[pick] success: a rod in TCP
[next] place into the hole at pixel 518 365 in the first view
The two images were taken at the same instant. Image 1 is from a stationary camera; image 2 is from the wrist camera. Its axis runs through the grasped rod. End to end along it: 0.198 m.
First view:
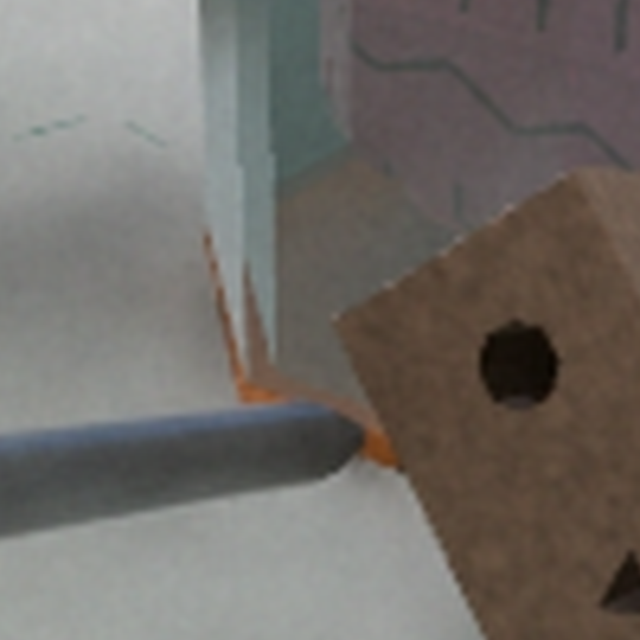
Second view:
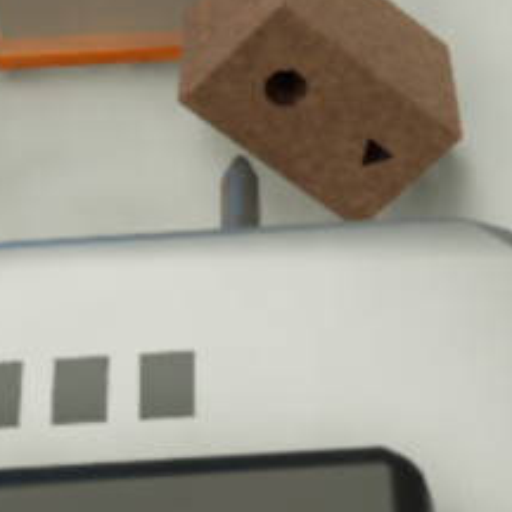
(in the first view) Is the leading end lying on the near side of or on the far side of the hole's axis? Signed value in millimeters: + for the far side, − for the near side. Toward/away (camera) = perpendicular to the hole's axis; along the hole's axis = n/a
10.5
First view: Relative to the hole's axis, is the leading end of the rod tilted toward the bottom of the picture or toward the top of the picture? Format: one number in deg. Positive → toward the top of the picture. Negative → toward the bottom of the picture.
-2
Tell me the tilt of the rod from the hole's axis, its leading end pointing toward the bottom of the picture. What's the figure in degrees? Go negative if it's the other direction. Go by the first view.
2
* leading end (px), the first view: (357, 435)
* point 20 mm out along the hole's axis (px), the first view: (391, 387)
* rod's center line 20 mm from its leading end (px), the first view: (207, 457)
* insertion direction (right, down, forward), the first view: [0.37, -0.03, 0.93]
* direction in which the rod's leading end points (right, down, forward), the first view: [0.34, 0.00, 0.94]
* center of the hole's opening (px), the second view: (285, 88)
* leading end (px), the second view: (240, 159)
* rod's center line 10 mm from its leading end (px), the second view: (240, 195)
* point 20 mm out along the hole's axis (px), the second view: (287, 161)
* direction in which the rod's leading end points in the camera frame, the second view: [-0.03, -0.39, 0.92]
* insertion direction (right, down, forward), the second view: [-0.01, -0.43, 0.90]
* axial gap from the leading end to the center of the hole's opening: 8.6 mm
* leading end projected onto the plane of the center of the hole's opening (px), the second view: (240, 128)
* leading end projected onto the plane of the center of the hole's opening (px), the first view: (412, 424)
